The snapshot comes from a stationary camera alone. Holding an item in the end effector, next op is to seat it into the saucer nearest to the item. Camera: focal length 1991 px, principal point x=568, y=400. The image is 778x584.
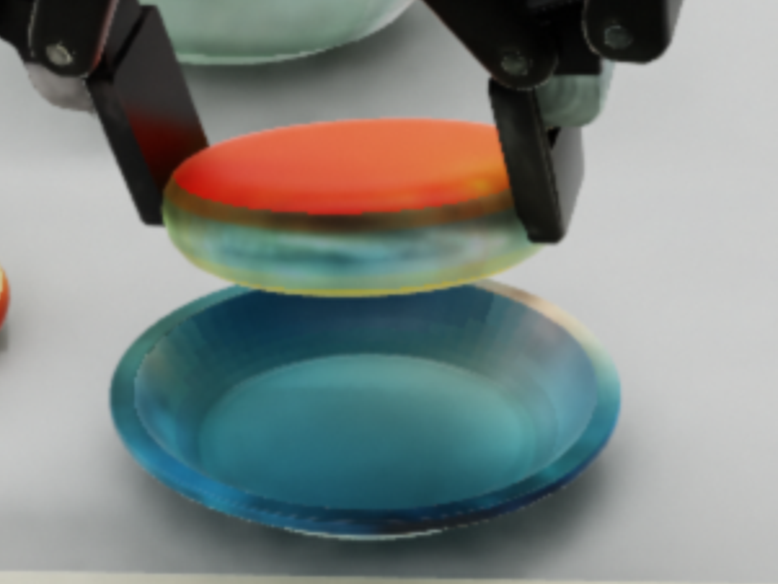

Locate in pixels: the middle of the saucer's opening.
x=367, y=382

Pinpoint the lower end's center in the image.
x=367, y=251

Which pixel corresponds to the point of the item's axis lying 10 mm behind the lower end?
x=364, y=200

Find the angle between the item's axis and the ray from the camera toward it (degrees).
74

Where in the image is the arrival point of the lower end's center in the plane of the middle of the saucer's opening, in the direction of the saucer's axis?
x=367, y=382

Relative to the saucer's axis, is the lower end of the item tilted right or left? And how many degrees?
4° right

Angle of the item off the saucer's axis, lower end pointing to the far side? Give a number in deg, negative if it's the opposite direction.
-13

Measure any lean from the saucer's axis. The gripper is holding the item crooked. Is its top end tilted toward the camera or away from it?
away

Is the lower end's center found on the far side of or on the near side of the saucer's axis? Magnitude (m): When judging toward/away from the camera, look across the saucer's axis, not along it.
0.0001 m to the far side
